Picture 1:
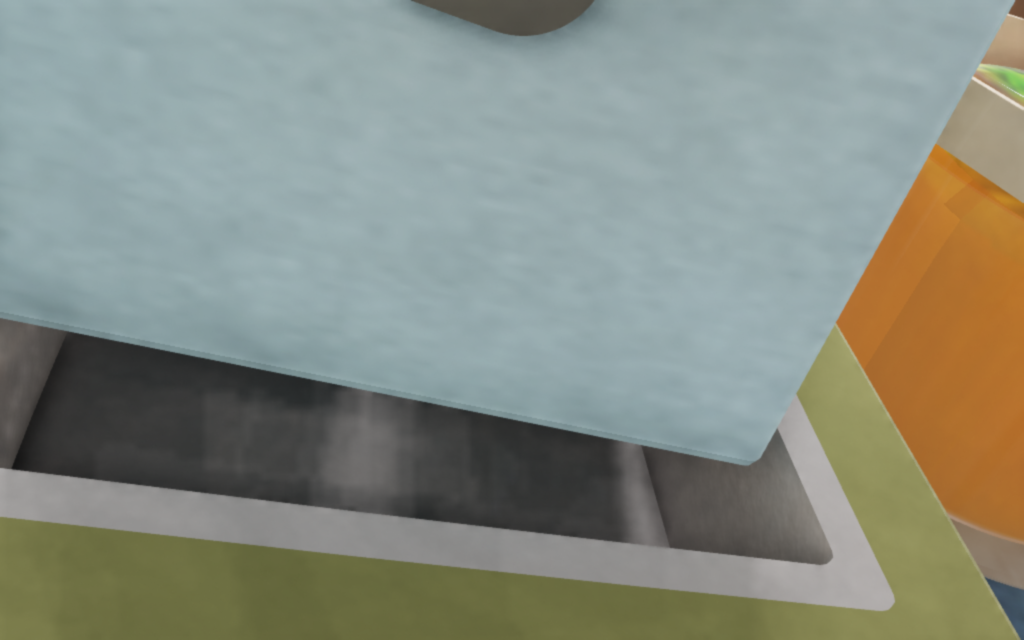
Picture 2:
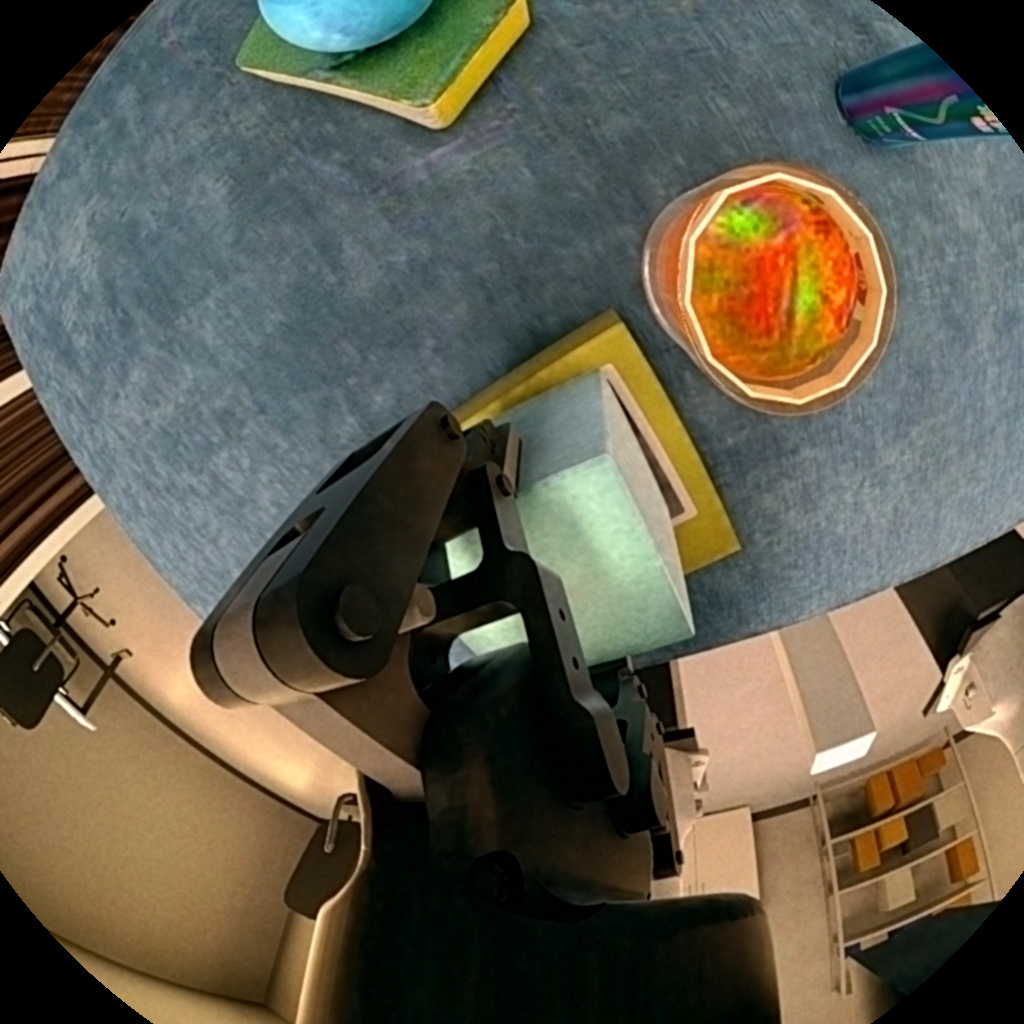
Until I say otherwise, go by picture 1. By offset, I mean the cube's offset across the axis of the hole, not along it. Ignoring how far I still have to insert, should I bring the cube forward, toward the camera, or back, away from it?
I should bring it forward.
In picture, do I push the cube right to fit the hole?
Yes
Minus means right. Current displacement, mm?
3.2 mm
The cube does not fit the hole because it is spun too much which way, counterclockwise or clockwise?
clockwise
